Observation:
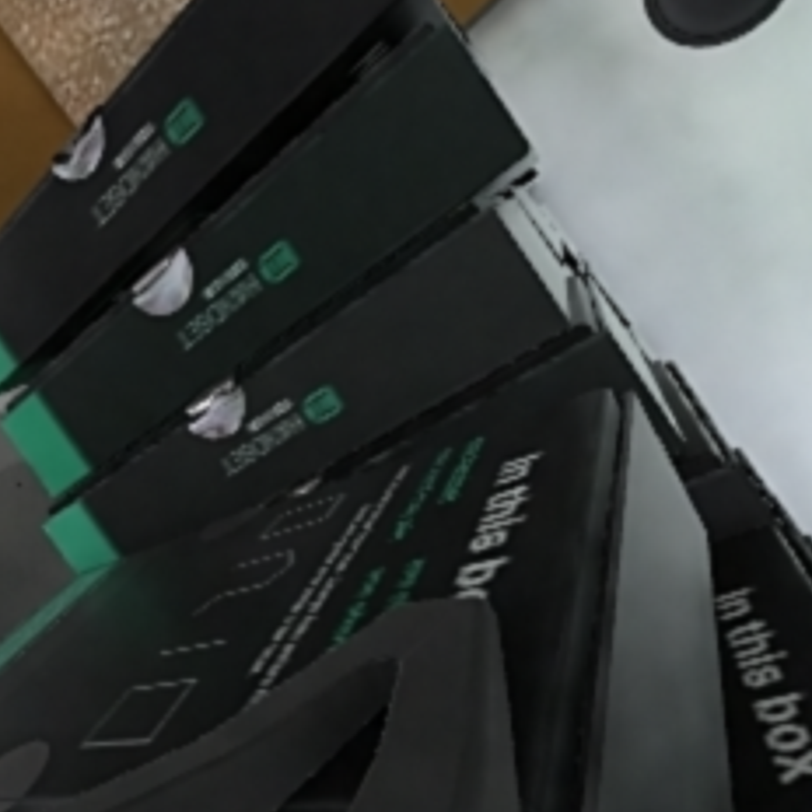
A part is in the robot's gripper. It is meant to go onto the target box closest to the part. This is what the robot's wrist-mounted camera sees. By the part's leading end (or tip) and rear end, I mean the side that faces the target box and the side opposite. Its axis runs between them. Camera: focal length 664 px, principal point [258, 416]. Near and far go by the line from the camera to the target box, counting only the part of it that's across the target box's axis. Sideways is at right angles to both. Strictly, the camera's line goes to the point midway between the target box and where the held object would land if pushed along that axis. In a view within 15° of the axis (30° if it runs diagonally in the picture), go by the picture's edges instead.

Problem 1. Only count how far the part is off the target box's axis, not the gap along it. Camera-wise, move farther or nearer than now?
Farther

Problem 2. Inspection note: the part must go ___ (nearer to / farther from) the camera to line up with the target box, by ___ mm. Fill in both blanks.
Farther from, 2.1 mm

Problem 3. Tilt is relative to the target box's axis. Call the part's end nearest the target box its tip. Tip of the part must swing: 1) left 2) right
1

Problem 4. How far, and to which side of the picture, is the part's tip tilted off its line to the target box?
2° to the right

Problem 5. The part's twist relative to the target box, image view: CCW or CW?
CW

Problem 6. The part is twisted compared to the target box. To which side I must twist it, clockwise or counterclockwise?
Counterclockwise

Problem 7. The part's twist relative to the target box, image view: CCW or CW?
CW

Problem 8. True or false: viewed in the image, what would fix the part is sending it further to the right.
True

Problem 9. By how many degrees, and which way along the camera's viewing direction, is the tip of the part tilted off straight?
9° toward the camera

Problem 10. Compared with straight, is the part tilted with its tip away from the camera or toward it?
It's tilted with its tip toward the camera.

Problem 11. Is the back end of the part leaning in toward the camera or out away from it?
away
